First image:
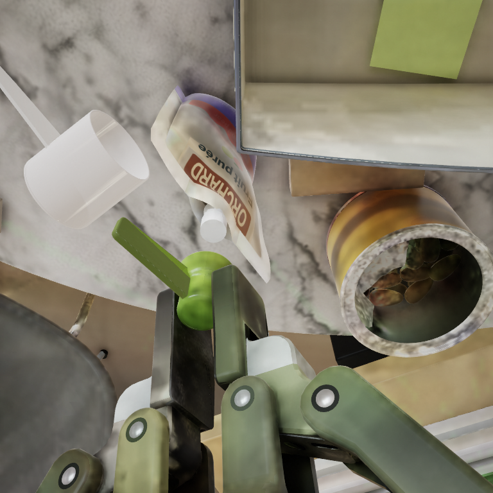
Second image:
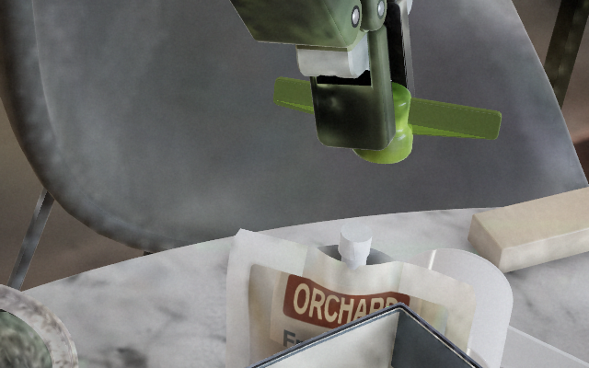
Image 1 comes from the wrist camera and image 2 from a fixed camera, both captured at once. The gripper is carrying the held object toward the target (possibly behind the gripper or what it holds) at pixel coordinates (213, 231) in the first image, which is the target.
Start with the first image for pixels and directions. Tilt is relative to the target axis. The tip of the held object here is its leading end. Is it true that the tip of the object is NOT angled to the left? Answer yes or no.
yes

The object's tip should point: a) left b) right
a

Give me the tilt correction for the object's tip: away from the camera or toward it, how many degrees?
Away from the camera, 3°

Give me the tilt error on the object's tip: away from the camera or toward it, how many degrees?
Toward the camera, 3°

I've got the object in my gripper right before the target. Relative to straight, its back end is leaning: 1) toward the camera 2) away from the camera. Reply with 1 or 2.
2

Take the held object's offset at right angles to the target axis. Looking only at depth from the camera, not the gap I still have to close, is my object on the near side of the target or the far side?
It's on the near side.
